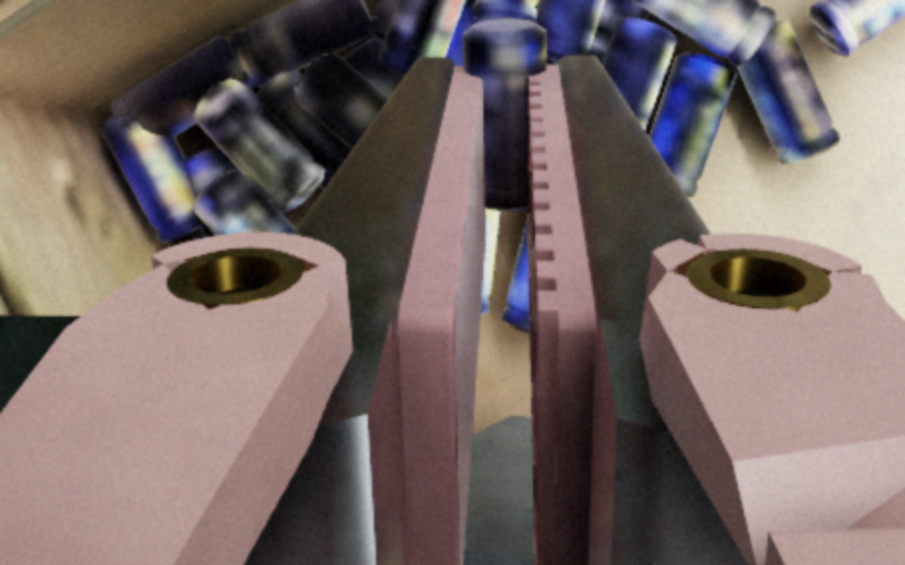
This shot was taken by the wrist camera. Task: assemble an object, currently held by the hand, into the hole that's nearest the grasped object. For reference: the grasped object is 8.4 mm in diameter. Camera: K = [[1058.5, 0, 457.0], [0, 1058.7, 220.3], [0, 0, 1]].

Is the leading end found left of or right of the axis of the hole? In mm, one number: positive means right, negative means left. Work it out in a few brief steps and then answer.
Leading end at (507, 199), hole at (583, 515)
Gap along the axis ≈ 32.3 mm
Pushed straight in, it lands at (512, 500)
Its miss has a component of 70.2 px left
Scale that way ≈ 9.58 px/mm
Offset = 70.2 / 9.58 = 7.3 mm
So: -7.3

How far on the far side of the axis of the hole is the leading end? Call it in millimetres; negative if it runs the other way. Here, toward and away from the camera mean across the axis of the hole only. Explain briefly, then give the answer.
Leading end at (507, 199), hole at (583, 515)
Gap along the axis ≈ 32.3 mm
Pushed straight in, it lands at (512, 500)
Its miss has a component of 14.5 px away from the camera
Scale that way ≈ 3.21 px/mm
Offset = 14.5 / 3.21 = 4.5 mm
So: 4.5

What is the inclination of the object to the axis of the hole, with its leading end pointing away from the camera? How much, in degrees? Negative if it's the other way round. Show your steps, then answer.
If it were straight, the object would be seen about 87° from end-on
It's seen about 69° from end-on
Its rear end leans 87 - 69 = 18° towards the camera, so its leading end points away from the camera
So: 18
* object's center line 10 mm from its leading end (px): (505, 107)
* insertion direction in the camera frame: [0.02, 1.00, 0.07]
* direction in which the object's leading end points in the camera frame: [0.04, 0.92, 0.38]
